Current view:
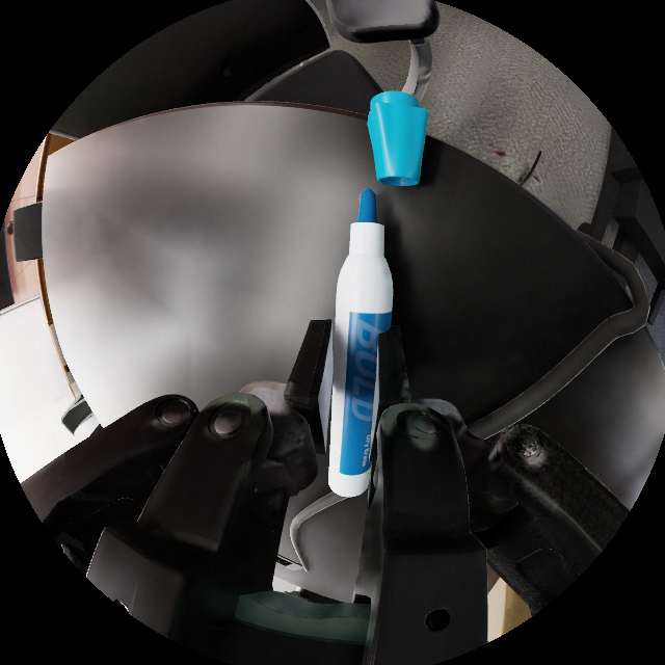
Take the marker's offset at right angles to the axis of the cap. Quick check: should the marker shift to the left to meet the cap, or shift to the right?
It should shift to the right.
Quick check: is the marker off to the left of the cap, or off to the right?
It's off to the left.
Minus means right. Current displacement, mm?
9.0 mm
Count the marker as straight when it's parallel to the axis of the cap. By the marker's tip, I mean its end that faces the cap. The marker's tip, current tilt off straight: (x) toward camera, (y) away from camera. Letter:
y
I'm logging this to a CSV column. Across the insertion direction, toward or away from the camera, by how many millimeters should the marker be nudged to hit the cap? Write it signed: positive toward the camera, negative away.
3.5
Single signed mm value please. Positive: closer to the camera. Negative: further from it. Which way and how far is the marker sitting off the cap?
-3.5
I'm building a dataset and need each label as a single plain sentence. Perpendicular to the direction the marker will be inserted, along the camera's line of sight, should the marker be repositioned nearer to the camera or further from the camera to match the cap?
It should be repositioned nearer to the camera.
